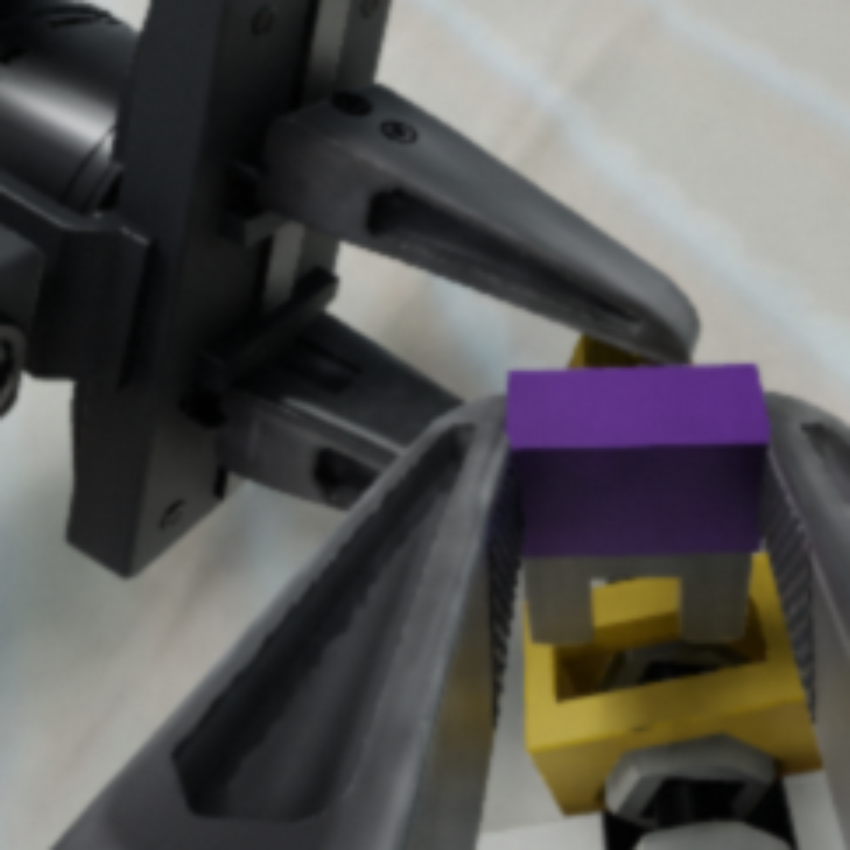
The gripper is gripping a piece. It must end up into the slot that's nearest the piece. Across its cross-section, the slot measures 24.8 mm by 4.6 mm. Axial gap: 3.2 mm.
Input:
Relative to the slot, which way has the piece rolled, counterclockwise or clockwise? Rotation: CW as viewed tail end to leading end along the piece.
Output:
clockwise

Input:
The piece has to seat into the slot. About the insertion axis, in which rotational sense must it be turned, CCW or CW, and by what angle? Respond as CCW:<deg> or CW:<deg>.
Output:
CCW:3

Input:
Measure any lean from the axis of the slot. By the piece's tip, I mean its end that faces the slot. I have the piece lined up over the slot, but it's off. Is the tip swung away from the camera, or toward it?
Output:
Away from the camera.

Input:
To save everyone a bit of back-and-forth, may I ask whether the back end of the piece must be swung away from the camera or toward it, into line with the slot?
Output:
Away

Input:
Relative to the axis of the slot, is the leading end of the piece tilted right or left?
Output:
left

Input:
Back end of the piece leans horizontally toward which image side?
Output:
Right
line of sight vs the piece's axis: 23 deg
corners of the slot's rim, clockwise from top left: (552, 637), (753, 596), (768, 660), (555, 701)
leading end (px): (635, 634)

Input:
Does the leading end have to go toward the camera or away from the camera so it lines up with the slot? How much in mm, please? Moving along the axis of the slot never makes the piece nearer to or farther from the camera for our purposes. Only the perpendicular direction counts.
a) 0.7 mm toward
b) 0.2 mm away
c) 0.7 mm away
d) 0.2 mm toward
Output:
a
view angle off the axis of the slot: 25 deg
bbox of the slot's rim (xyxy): [552, 596, 768, 701]
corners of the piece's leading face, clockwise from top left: (538, 623), (731, 619), (735, 646), (538, 650)
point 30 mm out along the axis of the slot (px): (599, 499)

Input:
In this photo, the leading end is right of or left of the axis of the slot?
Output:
left

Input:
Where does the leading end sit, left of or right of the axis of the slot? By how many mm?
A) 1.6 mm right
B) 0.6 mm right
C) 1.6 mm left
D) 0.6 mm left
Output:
C
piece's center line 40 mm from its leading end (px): (635, 420)
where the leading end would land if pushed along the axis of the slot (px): (641, 648)
